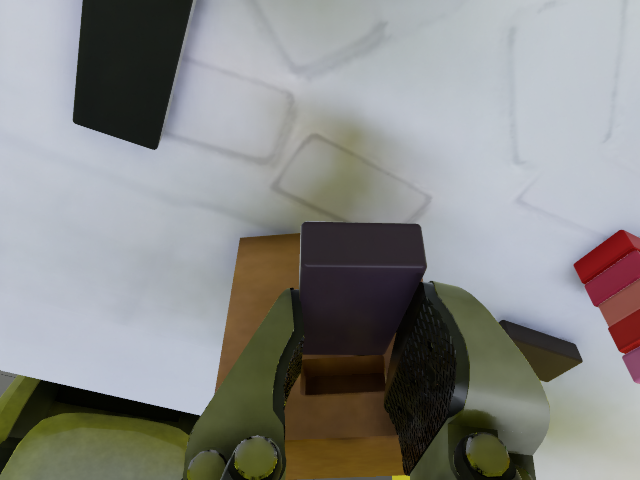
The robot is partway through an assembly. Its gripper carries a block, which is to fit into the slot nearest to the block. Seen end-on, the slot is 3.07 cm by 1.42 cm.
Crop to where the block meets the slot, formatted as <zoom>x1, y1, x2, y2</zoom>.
<zoom>170, 110, 540, 480</zoom>
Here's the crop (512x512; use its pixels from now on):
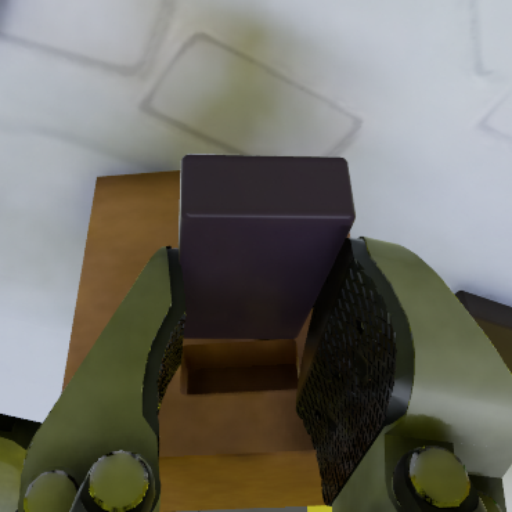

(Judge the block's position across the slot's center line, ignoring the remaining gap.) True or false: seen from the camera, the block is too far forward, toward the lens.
False

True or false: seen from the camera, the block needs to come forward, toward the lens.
True

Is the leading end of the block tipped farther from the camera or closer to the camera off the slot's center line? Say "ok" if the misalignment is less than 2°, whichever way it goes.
Farther

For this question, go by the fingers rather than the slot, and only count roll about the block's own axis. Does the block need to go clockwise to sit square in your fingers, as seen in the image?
Yes

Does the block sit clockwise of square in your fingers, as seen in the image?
No

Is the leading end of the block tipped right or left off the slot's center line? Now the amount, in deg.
8° left

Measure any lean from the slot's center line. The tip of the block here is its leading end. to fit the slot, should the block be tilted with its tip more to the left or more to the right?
right
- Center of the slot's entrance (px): (239, 366)
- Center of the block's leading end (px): (236, 315)
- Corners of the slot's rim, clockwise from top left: (181, 345), (296, 338), (301, 388), (179, 395)
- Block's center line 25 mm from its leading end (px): (246, 271)
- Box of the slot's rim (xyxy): [179, 338, 301, 395]
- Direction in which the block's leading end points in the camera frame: [-0.05, 0.54, 0.84]
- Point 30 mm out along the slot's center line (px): (229, 301)
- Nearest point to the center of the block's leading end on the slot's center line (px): (233, 329)
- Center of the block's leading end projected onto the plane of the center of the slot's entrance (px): (241, 352)
